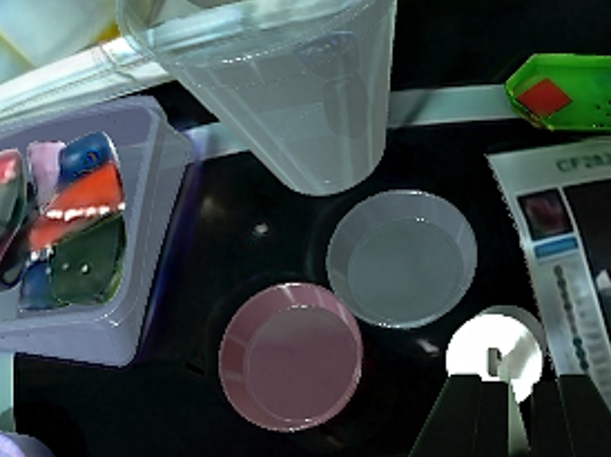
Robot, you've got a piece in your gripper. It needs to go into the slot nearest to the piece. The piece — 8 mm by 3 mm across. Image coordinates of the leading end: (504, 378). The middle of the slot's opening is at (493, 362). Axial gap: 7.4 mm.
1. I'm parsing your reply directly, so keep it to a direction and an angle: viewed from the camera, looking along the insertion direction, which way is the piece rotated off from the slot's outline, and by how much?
counterclockwise 10°
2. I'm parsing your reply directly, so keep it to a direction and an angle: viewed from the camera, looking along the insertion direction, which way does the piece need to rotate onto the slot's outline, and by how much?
clockwise 10°
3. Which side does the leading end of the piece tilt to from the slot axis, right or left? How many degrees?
7° left
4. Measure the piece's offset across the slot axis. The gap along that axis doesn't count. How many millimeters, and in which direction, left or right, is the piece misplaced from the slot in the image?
3.9 mm, right
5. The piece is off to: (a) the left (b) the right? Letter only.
b
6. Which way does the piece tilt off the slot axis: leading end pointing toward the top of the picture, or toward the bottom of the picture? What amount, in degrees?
5° down
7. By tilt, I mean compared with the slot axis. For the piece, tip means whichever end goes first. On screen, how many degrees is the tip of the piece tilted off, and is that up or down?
5°, down
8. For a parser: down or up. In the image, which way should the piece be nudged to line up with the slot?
up
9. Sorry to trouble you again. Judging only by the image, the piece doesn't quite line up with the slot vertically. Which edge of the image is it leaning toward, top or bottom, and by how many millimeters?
Bottom, 3.3 mm
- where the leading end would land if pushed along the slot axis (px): (506, 373)
